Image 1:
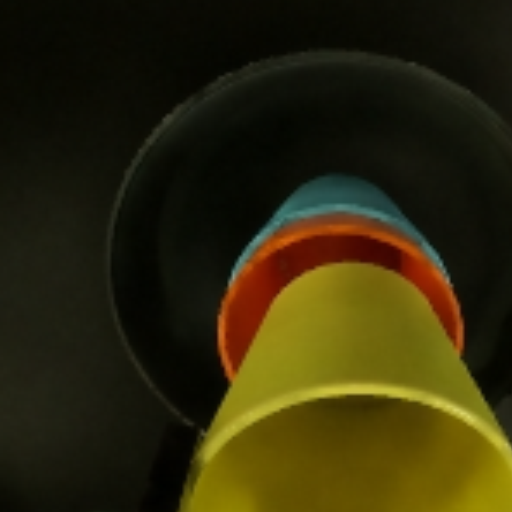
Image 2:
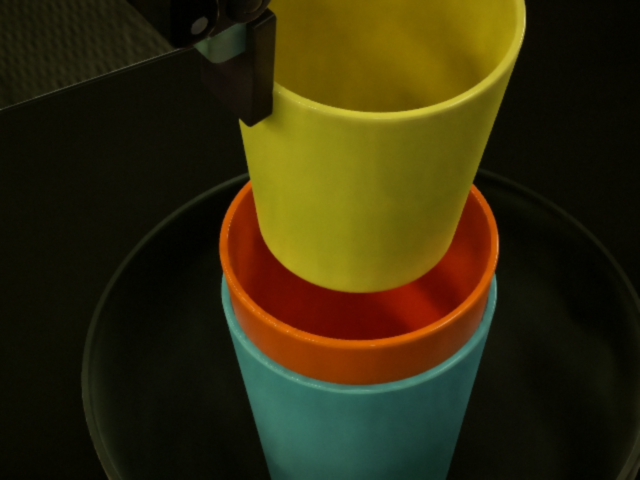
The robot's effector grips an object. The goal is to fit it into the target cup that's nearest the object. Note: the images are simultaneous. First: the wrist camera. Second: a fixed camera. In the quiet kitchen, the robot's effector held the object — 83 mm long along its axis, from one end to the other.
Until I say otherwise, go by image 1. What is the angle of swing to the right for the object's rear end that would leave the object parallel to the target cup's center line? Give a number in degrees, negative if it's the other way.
0.3
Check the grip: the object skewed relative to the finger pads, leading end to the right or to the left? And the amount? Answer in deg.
Left, 0.3°
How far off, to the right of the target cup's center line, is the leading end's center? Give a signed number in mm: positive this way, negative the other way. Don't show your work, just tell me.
3
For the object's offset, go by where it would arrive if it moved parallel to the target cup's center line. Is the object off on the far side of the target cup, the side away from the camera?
No
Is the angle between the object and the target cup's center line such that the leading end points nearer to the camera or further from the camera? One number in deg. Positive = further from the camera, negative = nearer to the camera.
-3.6
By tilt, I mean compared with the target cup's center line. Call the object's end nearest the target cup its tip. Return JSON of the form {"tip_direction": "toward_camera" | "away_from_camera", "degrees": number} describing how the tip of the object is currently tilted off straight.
{"tip_direction": "toward_camera", "degrees": 3.6}
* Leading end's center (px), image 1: (351, 340)
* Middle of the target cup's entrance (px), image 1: (342, 344)
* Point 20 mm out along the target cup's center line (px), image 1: (342, 375)
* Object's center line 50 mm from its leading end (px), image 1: (354, 438)
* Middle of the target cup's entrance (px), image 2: (359, 239)
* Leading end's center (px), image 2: (356, 219)
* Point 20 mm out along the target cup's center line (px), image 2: (359, 190)
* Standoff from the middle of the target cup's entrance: 4 mm
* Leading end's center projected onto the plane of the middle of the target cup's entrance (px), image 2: (356, 228)
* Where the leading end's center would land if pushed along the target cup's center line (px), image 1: (351, 335)
